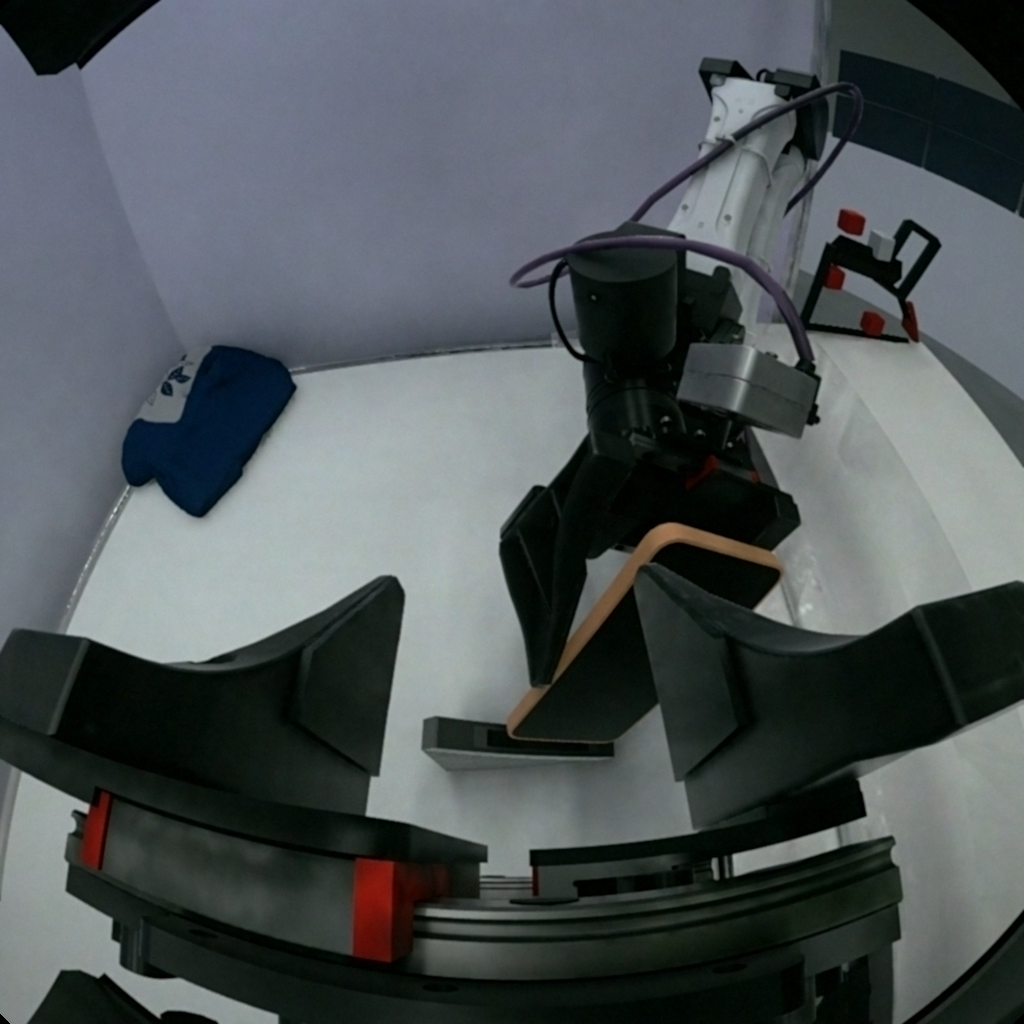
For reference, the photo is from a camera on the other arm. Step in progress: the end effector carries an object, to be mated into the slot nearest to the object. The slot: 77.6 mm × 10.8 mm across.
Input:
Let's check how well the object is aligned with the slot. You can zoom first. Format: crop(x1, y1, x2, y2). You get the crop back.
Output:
crop(240, 390, 840, 990)
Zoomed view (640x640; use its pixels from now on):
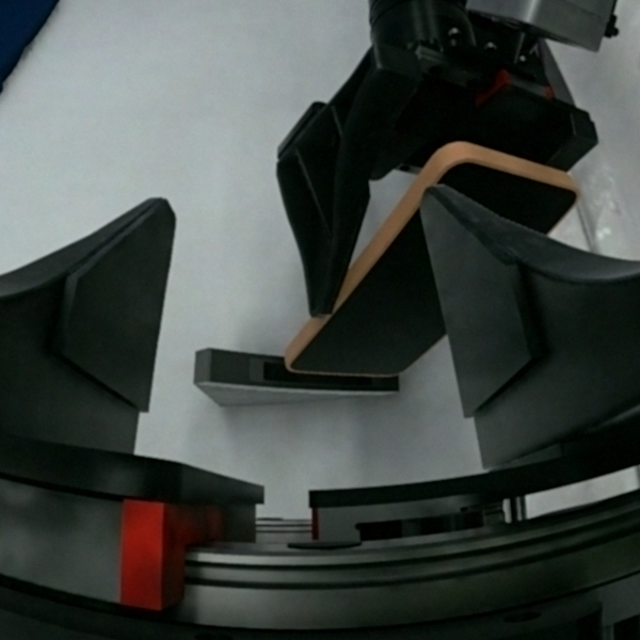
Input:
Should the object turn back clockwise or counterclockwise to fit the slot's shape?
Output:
counterclockwise
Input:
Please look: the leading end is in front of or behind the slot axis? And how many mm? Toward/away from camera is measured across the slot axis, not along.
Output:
1.9 mm in front
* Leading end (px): (342, 368)
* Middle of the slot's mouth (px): (321, 375)
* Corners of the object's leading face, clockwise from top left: (287, 357), (389, 363), (392, 376), (289, 372)
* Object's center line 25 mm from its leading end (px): (363, 347)
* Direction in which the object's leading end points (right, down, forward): [-0.38, 0.75, 0.54]
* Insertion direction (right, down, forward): [-0.50, 0.46, 0.73]
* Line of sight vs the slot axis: 34°
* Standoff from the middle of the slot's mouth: 24.9 mm
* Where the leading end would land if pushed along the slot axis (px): (318, 372)
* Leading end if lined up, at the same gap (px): (345, 370)
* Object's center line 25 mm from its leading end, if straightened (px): (369, 362)
